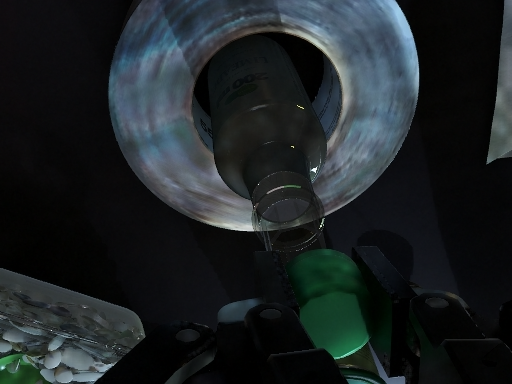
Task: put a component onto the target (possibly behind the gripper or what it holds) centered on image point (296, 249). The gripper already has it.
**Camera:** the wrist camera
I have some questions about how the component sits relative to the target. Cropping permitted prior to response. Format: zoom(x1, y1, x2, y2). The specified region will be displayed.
zoom(220, 174, 430, 384)
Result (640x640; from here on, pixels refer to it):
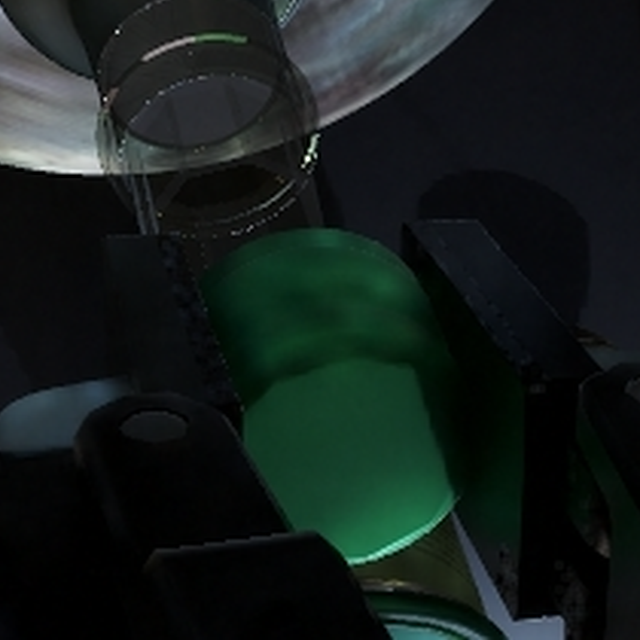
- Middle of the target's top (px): (233, 229)
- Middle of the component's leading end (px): (299, 337)
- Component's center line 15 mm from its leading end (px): (333, 437)
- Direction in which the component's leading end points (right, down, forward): [-0.11, -0.45, 0.89]
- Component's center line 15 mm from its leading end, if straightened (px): (332, 450)
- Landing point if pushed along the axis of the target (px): (262, 209)
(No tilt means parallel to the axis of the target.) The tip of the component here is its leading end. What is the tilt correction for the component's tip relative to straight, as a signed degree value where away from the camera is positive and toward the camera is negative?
-5°
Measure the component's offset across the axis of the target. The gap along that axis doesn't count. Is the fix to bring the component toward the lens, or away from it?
Away from the lens, 2 mm.
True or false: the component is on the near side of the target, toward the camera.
True
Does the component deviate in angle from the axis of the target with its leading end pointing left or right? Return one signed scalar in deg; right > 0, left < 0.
-2
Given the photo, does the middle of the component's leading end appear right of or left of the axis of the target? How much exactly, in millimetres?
Right, 4 mm
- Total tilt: 6 degrees
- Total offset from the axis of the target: 4 mm
